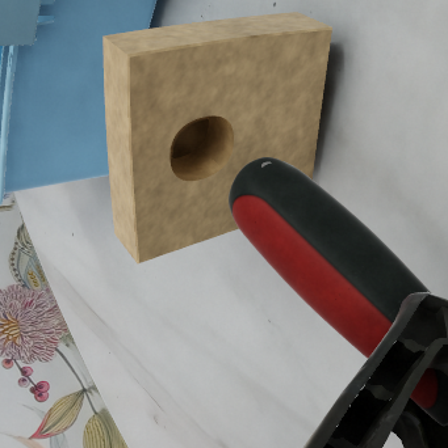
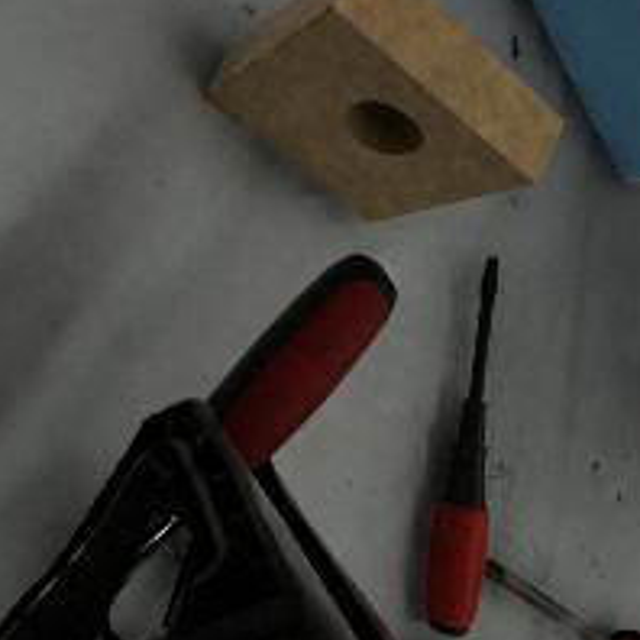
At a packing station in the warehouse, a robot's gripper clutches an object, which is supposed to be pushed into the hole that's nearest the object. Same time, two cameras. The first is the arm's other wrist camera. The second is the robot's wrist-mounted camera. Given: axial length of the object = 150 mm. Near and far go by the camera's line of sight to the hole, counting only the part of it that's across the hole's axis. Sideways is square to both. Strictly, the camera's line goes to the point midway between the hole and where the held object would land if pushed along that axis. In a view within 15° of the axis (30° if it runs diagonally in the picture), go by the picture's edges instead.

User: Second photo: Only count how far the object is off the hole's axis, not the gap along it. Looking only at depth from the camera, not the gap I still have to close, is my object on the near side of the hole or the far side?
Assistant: It's on the near side.

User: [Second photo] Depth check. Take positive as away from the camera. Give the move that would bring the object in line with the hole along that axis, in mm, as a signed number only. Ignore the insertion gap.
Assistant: +1.6

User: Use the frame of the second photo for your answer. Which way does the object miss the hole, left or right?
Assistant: right

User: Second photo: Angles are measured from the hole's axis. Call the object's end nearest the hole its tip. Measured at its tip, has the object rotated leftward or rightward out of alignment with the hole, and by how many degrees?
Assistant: Rightward, 17°

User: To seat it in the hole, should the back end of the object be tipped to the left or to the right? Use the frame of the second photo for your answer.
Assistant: right

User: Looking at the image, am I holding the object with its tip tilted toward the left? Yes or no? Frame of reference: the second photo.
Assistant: No
